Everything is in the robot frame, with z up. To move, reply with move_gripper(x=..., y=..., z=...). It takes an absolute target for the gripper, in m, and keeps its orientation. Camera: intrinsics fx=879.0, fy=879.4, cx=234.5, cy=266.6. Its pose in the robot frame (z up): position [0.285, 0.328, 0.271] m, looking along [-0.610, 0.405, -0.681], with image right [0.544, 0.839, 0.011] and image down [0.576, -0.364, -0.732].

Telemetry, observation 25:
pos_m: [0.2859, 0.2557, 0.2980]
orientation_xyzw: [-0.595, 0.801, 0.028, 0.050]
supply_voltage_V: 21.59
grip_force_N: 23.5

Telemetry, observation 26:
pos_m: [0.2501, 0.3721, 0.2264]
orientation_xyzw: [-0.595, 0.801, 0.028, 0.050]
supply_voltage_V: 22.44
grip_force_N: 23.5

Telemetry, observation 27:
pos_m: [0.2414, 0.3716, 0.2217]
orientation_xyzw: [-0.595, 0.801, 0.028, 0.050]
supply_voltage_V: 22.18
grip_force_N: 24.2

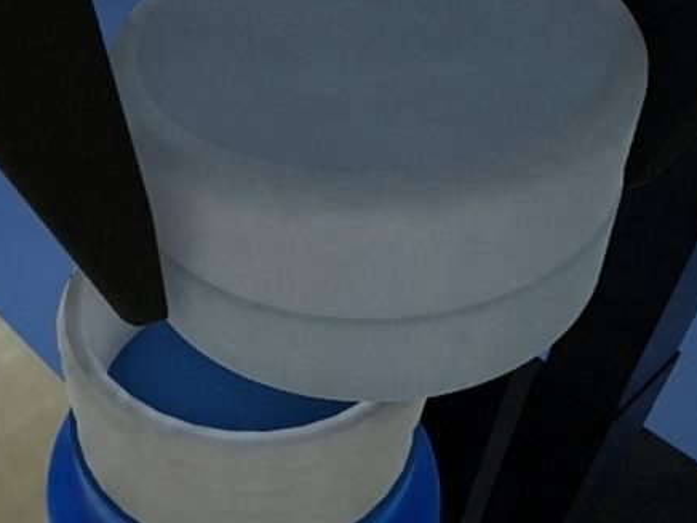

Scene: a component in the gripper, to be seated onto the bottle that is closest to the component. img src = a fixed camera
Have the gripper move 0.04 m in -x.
move_gripper(x=0.2014, y=0.3716, z=0.2217)

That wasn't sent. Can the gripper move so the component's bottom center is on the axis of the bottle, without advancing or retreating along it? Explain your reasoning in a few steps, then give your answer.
Now at [0.2414, 0.3716, 0.2217]
Move by [-0.0021, -0.0111, 0.0000]
x: 0.2414 - 0.0021 = 0.2393
y: 0.3716 - 0.0111 = 0.3605
z: 0.2217 + 0.0000 = 0.2217
Answer: move_gripper(x=0.2393, y=0.3605, z=0.2217)

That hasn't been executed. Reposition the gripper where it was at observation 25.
move_gripper(x=0.2859, y=0.2557, z=0.2980)
